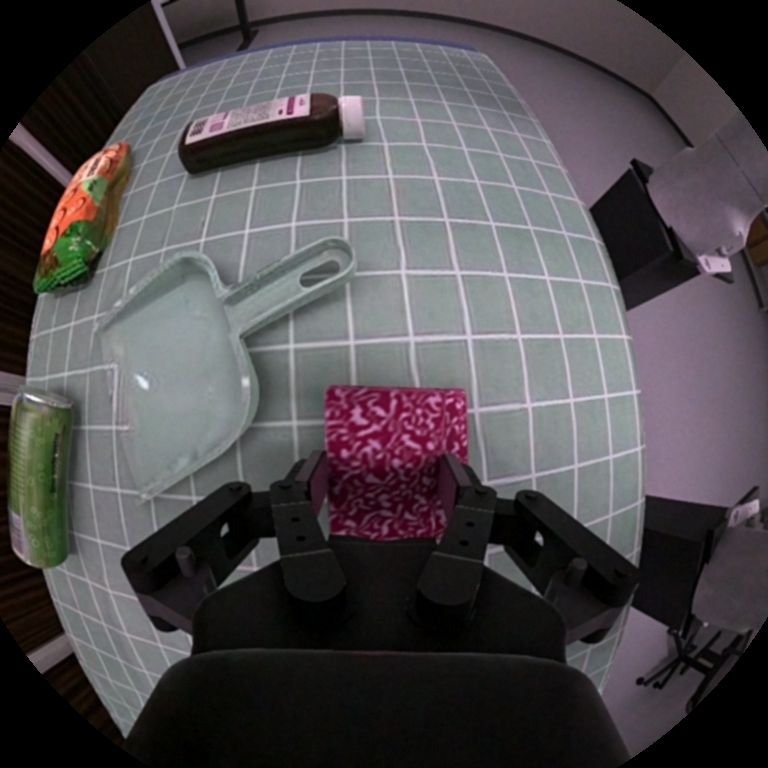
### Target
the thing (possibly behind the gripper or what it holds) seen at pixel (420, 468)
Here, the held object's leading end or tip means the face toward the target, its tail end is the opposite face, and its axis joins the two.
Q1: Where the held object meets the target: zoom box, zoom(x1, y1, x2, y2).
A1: zoom(230, 340, 560, 670)
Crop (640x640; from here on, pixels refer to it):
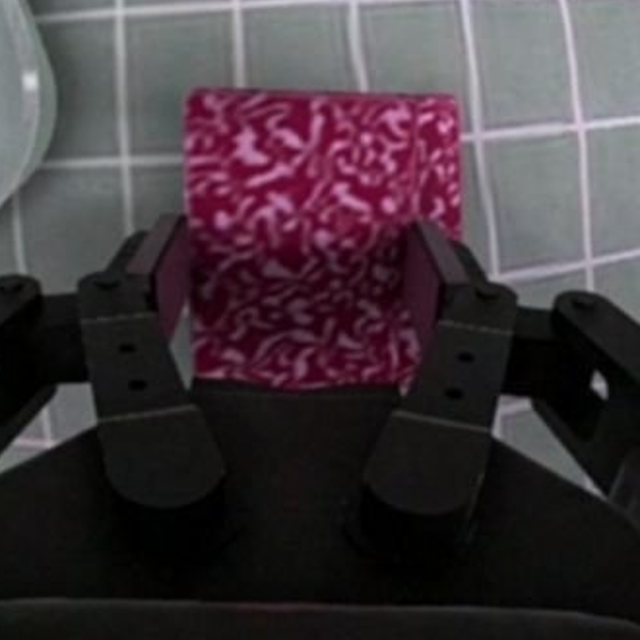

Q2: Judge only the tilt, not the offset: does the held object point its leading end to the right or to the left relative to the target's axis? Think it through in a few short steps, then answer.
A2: Leading end at (298, 259)
10 mm back along its center line: (298, 276)
If it were straight, that would be at (301, 265)
The difference has a component of 3.0 px to the left
At about 4.12 px/mm, that's 3.0 / 4.12 = 0.7 mm
Its tail end leans asin(0.7 / 10) = 4° that way, so its leading end points to the right
=> right

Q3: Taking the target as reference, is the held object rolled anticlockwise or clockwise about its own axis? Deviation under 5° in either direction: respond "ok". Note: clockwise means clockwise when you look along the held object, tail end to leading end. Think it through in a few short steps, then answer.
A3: Across its leading end, its midline runs from (188, 254) to (407, 260)
Matched to the target, that would run from (189, 256) to (407, 258)
So it's rolled about 1° clockwise
=> ok

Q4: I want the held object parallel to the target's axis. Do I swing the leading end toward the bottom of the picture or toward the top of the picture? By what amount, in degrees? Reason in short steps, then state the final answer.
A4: Leading end at (298, 259)
10 mm back along its center line: (298, 276)
If it were straight, that would be at (301, 265)
The difference has a component of 11.2 px toward the bottom of the picture
At about 4.01 px/mm, that's 11.2 / 4.01 = 2.8 mm
Its tail end leans asin(2.8 / 10) = 16° that way, so its leading end points toward the top of the picture
=> 16° down

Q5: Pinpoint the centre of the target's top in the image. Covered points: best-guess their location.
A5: (370, 250)

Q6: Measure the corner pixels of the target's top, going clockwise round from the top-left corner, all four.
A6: (271, 98), (460, 99), (458, 383), (273, 395)

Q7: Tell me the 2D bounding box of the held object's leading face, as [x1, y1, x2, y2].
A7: [186, 86, 420, 394]

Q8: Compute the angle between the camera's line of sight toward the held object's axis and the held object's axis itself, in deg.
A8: 25

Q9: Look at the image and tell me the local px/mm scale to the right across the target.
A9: 3.4

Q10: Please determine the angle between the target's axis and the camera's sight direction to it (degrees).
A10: 13

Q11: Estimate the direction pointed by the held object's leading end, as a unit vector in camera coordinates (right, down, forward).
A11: [0.01, -0.14, 0.99]

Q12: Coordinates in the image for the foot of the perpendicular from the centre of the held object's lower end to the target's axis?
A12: (382, 258)

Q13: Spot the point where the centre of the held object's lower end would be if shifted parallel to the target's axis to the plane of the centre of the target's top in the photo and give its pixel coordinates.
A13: (293, 250)
